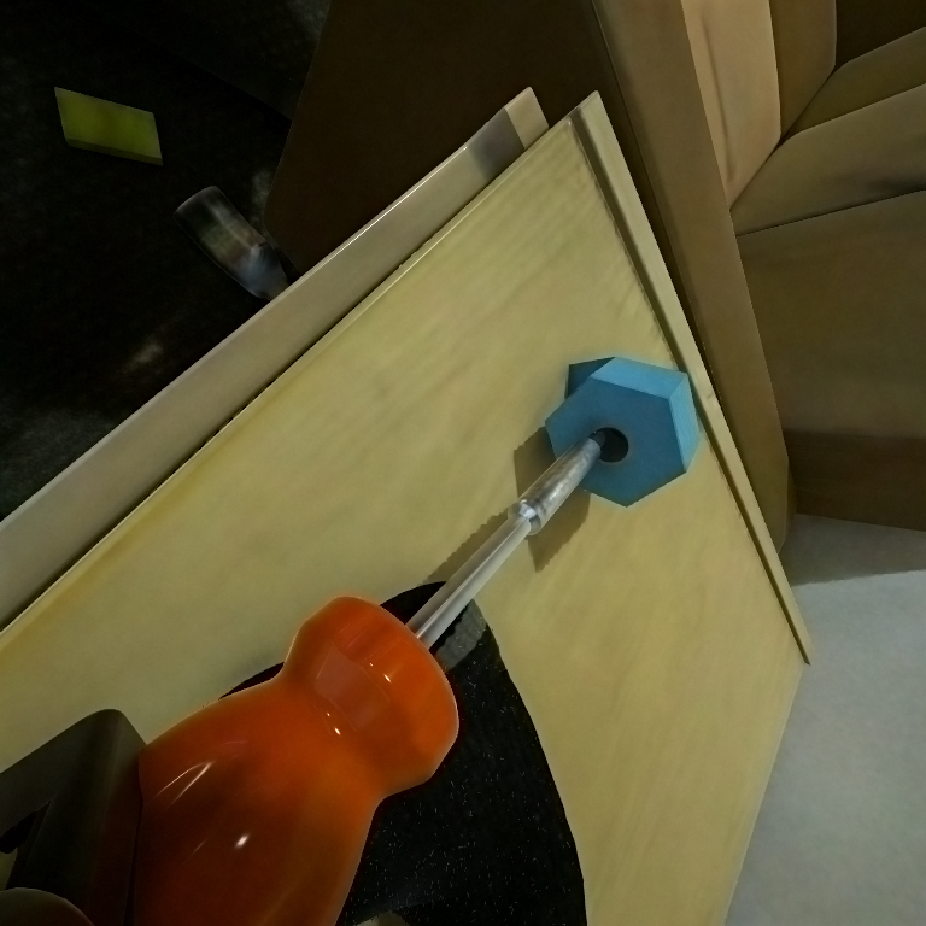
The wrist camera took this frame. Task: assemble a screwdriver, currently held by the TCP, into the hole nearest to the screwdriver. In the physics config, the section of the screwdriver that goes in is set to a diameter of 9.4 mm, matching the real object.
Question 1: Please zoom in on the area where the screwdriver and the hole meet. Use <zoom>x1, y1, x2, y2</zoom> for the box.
<zoom>550, 370, 680, 500</zoom>
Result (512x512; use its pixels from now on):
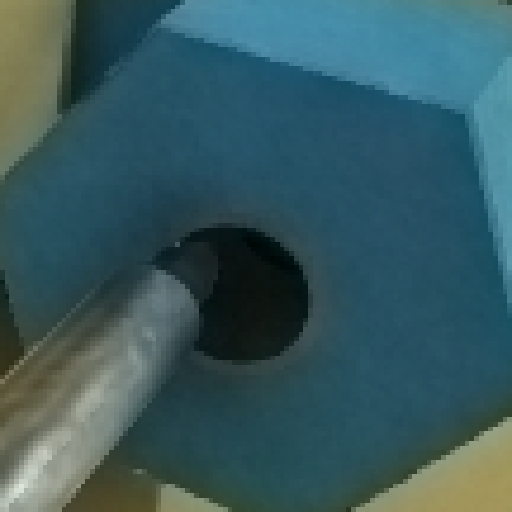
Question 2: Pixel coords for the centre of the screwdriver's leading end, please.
(206, 249)
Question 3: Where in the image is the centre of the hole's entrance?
(231, 295)
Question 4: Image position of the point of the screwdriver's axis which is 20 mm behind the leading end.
(125, 337)
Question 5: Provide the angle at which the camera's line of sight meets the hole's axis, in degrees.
29
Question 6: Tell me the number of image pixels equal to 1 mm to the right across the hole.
11.2
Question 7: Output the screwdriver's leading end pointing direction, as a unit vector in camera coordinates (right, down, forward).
[0.58, -0.42, 0.70]
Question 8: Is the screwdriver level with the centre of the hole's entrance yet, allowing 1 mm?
Yes
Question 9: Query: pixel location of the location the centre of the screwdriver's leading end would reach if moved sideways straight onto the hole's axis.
(230, 296)
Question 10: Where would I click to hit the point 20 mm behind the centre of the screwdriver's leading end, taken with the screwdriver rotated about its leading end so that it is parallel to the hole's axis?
(124, 338)
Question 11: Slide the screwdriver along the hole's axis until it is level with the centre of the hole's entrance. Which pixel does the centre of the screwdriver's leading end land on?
(207, 248)
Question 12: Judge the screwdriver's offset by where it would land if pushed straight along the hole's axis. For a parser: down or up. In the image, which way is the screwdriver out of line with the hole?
up
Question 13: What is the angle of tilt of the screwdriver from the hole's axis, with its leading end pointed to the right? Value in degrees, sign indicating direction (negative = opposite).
0
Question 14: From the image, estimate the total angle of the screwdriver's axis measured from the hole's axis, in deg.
0
